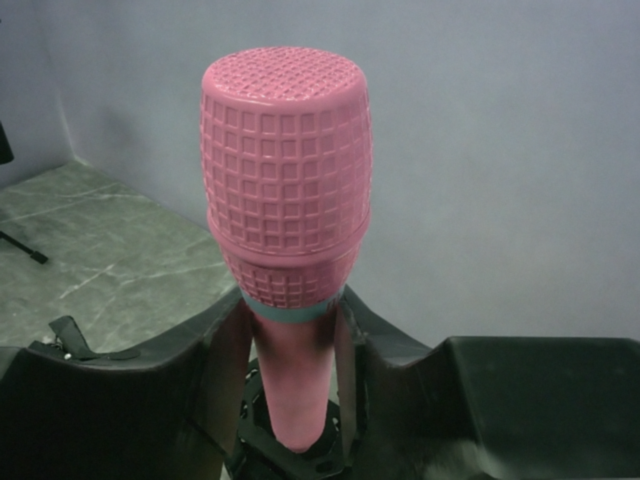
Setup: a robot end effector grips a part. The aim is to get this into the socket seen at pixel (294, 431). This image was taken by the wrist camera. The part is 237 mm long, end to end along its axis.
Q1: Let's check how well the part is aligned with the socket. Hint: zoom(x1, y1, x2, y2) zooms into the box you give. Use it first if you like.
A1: zoom(250, 380, 350, 480)
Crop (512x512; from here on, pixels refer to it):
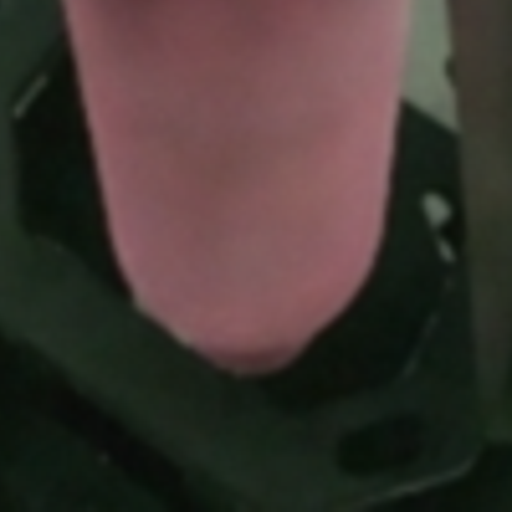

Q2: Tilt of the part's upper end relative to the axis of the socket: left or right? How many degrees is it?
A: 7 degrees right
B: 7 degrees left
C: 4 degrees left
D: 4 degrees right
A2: B

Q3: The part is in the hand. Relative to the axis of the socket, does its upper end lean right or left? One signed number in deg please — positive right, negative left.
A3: -7

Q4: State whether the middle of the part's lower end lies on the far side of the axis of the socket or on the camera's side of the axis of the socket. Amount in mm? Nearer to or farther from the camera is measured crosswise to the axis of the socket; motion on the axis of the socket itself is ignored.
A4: Camera's side, 12.1 mm

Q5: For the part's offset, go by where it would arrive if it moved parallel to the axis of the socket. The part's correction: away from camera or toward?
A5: Away from the camera.

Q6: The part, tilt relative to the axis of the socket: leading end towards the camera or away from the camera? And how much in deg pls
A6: Away, 3 degrees

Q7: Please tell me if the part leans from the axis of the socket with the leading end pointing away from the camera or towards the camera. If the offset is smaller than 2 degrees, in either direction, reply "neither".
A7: Away
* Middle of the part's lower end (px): [252, 307]
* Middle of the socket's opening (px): [226, 263]
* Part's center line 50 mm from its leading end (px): [246, 156]
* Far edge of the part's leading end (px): [273, 241]
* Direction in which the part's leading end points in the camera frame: [-0.03, 0.72, 0.69]
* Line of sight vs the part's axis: 17 degrees
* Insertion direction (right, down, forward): [-0.16, 0.72, 0.67]
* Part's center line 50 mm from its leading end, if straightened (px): [306, 154]
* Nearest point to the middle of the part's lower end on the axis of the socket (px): [245, 201]
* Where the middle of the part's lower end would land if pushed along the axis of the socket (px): [231, 364]
